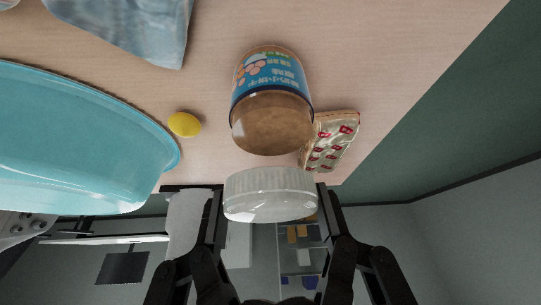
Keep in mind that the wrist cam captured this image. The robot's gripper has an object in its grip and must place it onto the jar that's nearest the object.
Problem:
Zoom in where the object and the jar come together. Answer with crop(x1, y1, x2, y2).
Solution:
crop(160, 60, 370, 270)
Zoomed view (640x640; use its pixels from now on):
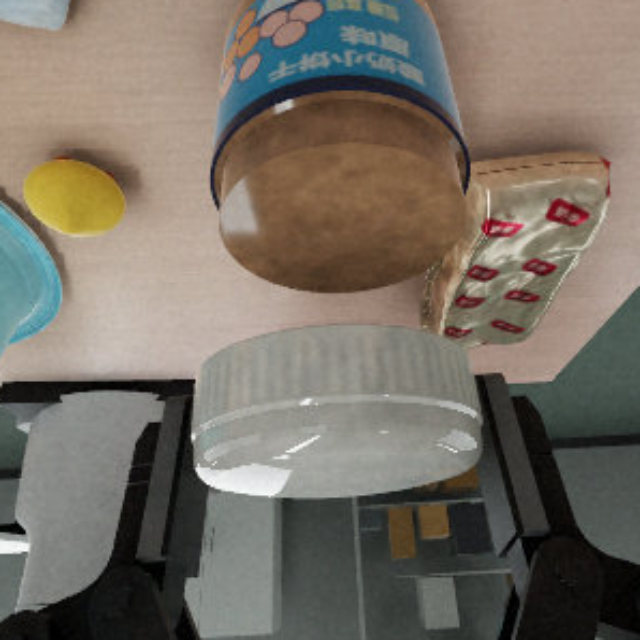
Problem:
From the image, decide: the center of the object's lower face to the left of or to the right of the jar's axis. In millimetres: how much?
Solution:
Left, 4 mm
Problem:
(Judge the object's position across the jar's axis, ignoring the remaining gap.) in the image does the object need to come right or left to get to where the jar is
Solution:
right
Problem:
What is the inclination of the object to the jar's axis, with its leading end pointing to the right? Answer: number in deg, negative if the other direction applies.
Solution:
-0.6
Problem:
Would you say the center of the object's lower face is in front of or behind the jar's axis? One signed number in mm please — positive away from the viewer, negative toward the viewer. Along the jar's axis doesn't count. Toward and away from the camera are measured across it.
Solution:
22
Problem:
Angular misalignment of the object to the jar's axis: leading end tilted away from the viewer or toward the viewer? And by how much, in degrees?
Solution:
Toward, 0.9°
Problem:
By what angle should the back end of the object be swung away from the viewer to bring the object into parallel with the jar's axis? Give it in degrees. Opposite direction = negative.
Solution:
-0.9
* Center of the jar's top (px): (343, 233)
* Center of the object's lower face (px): (334, 379)
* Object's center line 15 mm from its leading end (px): (337, 438)
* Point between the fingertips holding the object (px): (335, 398)
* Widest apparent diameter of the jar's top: 249 px
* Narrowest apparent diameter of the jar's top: 150 px
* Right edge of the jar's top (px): (465, 227)
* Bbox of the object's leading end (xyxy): [197, 321, 470, 415]
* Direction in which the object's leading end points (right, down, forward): [-0.06, -0.87, 0.49]
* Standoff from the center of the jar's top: 31 mm
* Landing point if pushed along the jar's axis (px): (330, 278)
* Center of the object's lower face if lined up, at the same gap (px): (350, 345)
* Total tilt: 1.1°
